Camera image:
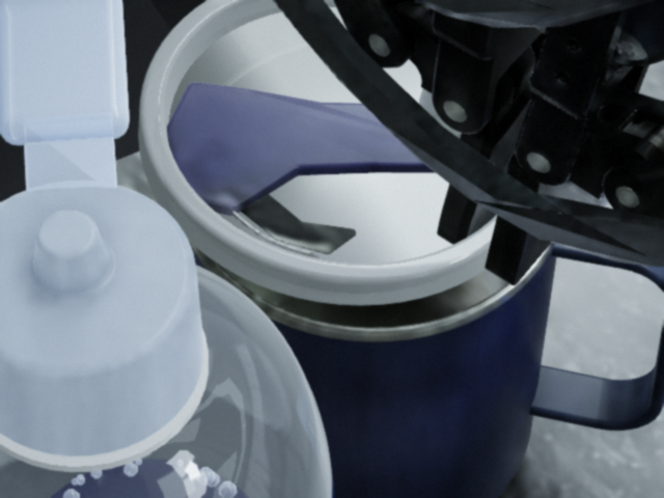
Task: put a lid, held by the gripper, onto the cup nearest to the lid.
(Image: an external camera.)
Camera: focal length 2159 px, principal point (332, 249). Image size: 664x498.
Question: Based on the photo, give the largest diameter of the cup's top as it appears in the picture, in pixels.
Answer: 393
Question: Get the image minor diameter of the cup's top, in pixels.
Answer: 301
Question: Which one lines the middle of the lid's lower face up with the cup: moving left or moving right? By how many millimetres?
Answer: 6 mm right
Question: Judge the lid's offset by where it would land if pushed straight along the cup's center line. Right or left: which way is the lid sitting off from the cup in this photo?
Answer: left
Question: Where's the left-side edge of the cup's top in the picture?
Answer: (174, 168)
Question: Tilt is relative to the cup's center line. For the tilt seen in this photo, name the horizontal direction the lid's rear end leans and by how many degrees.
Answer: Right, 5°
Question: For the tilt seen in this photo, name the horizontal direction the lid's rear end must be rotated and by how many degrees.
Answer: Left, 5°
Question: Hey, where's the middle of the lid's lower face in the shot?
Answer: (344, 140)
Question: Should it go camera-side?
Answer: No.
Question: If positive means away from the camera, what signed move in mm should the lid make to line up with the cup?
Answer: +1 mm
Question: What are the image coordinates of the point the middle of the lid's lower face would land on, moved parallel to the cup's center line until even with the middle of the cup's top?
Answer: (343, 176)
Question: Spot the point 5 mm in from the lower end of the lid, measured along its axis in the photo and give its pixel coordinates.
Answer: (346, 125)
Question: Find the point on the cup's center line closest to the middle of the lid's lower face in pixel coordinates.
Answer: (372, 138)
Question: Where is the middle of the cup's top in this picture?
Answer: (371, 175)
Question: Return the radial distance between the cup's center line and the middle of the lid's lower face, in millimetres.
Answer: 6
